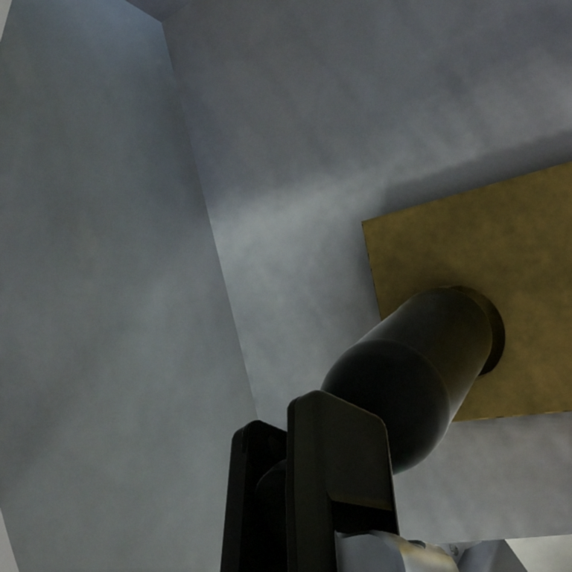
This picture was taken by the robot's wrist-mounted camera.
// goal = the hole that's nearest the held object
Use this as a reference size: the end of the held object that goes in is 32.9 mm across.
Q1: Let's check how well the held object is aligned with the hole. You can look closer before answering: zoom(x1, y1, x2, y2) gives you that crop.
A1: zoom(300, 200, 540, 440)
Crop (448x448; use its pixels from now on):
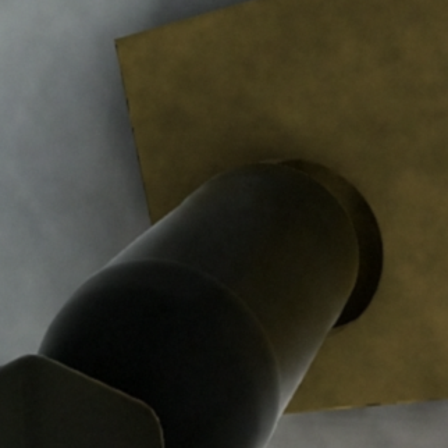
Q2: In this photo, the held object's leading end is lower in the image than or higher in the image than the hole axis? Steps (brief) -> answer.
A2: Leading end at (270, 245), hole at (287, 250)
Gap along the axis ≈ 8.9 mm
Pushed straight in, it lands at (281, 242)
Its miss has a component of 7.5 px toward the top of the picture
Scale that way ≈ 5.25 px/mm
Offset = 7.5 / 5.25 = 1.4 mm
So: higher
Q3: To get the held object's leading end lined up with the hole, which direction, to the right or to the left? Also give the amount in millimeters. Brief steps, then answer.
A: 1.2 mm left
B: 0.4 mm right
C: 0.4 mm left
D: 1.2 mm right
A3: Leading end at (270, 245), hole at (287, 250)
Gap along the axis ≈ 8.9 mm
Pushed straight in, it lands at (281, 242)
Its miss has a component of 6.3 px to the left
Scale that way ≈ 5.36 px/mm
Offset = 6.3 / 5.36 = 1.2 mm
So: D
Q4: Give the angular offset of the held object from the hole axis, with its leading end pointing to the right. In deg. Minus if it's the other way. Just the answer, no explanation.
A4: 2
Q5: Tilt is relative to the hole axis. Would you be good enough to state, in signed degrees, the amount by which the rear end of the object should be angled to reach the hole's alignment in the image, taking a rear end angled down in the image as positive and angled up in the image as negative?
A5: -14°
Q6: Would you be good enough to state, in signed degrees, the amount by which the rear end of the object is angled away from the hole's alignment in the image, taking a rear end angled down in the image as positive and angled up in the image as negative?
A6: +14°
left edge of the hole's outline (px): (196, 246)
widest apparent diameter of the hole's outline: 190 px
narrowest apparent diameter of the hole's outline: 179 px
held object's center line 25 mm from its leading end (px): (230, 292)
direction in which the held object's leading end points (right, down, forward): [0.50, -0.24, 0.83]
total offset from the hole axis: 1.8 mm
